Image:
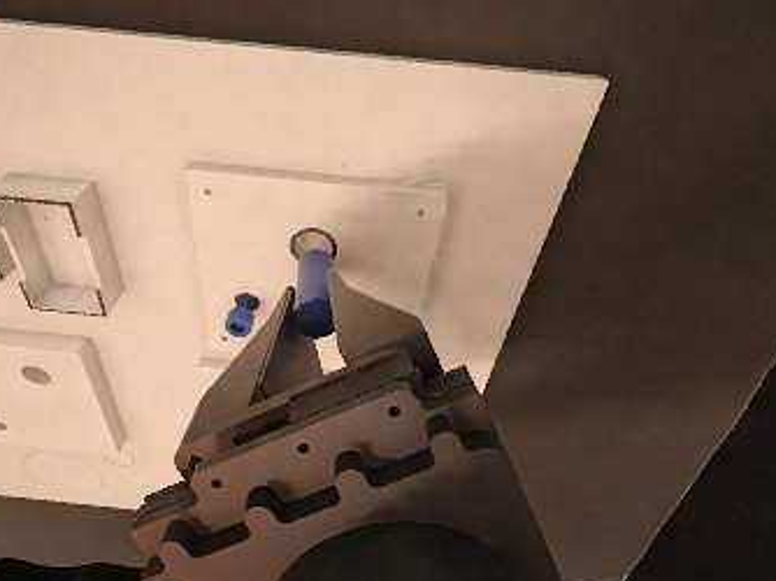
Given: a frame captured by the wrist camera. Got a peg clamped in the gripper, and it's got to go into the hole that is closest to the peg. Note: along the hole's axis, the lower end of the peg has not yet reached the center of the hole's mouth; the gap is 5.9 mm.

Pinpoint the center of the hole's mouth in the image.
(313, 248)
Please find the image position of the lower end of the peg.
(315, 265)
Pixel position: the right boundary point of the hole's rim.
(332, 251)
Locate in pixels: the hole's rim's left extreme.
(294, 244)
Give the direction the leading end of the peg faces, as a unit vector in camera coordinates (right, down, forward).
[-0.06, -0.37, 0.93]
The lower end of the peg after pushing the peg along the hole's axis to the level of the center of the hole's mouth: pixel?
(317, 257)
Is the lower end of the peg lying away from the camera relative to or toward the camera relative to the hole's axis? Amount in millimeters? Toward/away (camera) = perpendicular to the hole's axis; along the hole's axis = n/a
away, 5.0 mm
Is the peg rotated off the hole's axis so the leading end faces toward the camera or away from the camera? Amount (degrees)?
away, 16.5°
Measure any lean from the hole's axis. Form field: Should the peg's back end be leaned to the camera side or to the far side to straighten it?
The back end should be leaned 16.5° to the far side.
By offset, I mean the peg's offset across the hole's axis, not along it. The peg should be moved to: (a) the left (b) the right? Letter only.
a
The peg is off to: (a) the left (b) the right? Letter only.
b
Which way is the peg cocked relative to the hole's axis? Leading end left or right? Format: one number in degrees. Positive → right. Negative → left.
-4.4
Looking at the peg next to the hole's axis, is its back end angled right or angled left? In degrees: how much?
right, 4.4°
